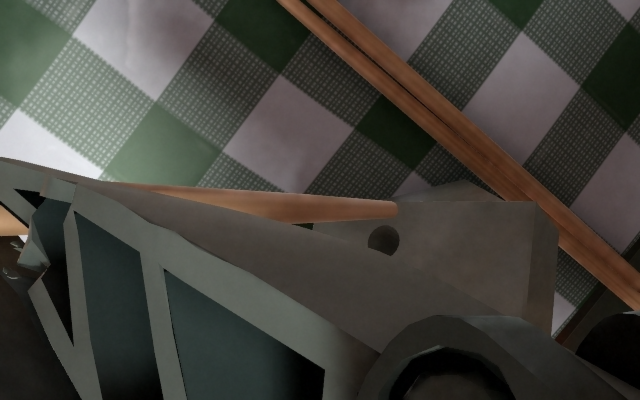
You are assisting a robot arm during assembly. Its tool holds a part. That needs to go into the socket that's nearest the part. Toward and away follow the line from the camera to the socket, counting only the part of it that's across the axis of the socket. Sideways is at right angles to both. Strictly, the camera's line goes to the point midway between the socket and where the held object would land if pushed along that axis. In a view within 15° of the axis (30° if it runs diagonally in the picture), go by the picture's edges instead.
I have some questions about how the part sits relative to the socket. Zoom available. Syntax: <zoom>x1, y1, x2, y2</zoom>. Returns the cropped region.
<zoom>320, 120, 480, 280</zoom>
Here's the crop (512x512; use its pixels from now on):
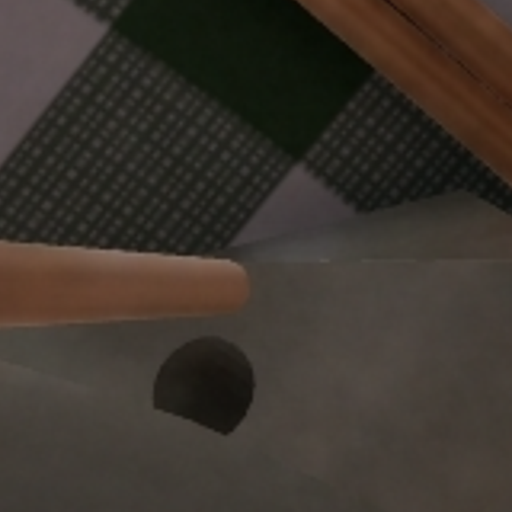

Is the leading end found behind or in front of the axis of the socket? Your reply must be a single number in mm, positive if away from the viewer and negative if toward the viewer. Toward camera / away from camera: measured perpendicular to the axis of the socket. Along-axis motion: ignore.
-2.7

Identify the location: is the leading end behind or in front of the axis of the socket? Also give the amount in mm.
In front, 2.7 mm

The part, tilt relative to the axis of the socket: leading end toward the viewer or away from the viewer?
Away

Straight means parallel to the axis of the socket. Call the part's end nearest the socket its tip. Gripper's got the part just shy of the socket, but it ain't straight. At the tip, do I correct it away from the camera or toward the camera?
Toward

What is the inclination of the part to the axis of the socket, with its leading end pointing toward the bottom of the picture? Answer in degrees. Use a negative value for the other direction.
-13

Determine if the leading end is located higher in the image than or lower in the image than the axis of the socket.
Higher

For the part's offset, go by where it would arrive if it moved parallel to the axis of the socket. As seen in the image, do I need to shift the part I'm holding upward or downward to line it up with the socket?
downward
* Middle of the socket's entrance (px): (202, 390)
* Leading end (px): (228, 287)
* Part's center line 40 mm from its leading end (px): (13, 284)
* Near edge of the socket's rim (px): (243, 419)
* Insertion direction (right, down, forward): [0.50, 0.33, 0.80]
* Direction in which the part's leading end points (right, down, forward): [0.44, 0.02, 0.90]
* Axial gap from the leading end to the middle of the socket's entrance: 10.7 mm
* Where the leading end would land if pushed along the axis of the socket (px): (281, 327)
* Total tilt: 19°
